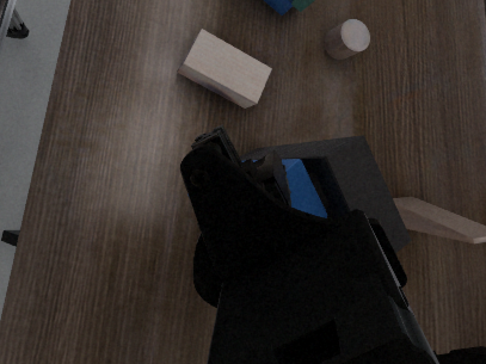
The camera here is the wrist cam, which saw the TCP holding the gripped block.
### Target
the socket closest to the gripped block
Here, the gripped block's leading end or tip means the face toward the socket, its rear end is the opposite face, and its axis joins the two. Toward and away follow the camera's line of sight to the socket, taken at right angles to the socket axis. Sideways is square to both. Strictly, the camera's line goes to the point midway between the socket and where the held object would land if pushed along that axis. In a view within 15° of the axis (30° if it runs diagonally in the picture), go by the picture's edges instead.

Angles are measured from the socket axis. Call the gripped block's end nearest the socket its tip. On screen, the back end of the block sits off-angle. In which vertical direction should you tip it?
Up

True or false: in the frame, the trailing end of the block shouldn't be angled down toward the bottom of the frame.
True

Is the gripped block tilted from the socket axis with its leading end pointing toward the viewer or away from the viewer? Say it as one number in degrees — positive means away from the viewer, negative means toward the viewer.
11

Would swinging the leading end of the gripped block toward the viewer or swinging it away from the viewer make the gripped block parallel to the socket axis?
toward

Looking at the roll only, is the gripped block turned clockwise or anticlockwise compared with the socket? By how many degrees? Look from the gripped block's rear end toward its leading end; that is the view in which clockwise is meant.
clockwise, 7 deg

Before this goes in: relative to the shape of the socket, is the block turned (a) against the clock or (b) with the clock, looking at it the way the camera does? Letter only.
b

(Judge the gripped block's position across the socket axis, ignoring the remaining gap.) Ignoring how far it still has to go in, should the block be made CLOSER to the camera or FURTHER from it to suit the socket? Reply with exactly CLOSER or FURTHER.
FURTHER

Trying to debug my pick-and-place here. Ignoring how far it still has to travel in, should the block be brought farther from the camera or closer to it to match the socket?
Farther

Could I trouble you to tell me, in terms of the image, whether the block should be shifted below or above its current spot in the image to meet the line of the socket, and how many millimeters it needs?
Below, 13.3 mm

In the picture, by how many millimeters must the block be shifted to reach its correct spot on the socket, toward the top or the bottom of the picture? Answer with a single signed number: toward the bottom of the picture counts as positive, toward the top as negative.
+13.3 mm

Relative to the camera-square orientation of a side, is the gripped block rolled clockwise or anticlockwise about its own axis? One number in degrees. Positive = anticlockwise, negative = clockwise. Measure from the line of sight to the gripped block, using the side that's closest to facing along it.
-23
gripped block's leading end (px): (274, 185)
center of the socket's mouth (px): (300, 201)
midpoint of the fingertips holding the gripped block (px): (272, 206)
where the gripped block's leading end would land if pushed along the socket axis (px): (294, 173)
